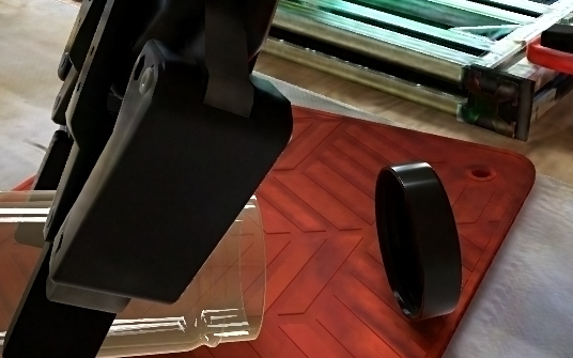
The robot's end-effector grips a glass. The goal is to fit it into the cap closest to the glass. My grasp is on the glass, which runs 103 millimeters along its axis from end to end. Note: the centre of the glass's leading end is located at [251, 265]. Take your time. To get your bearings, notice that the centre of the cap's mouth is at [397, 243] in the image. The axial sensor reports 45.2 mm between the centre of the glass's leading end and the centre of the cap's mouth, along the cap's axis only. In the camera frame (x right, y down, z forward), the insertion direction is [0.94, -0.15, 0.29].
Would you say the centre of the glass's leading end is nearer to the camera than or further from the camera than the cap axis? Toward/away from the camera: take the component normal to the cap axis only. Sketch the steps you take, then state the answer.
Leading end at [251, 265], cap at [397, 243]
Gap along the axis ≈ 45.2 mm
Pushed straight in, it lands at [391, 237]
Its miss has a component of 4.6 px further from the camera
Scale that way ≈ 0.8 px/mm
Offset = 4.6 / 0.8 = 5.7 mm
Final answer: further

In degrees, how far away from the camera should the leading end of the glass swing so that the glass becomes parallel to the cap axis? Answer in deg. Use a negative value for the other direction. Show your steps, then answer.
If it were straight, the glass would be seen about 85° from end-on
It's seen about 80° from end-on
Its back end leans 85 - 80 = 5° nearer to the camera, so its leading end points further from the camera
Final answer: -5

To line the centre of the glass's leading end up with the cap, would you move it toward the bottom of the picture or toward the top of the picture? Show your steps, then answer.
Leading end at [251, 265], cap at [397, 243]
Gap along the axis ≈ 45.2 mm
Pushed straight in, it lands at [391, 237]
Its miss has a component of 6.5 px toward the top of the picture
Scale that way ≈ 3.16 px/mm
Offset = 6.5 / 3.16 = 2.1 mm
Final answer: down

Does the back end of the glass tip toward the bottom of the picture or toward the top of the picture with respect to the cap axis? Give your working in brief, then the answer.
Leading end at [251, 265]
50 mm back along its center line: [74, 274]
If it were straight, that would be at [77, 298]
The difference has a component of 24.3 px toward the top of the picture
At about 3.52 px/mm, that's 24.3 / 3.52 = 6.9 mm
Its back end leans asin(6.9 / 50) = 8° that way, so its leading end points toward the bottom of the picture
Final answer: up
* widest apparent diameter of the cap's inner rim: 150 px
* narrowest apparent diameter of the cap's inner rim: 38 px
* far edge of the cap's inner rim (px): [380, 246]
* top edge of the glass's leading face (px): [249, 192]
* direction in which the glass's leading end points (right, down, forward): [0.93, 0.00, 0.37]
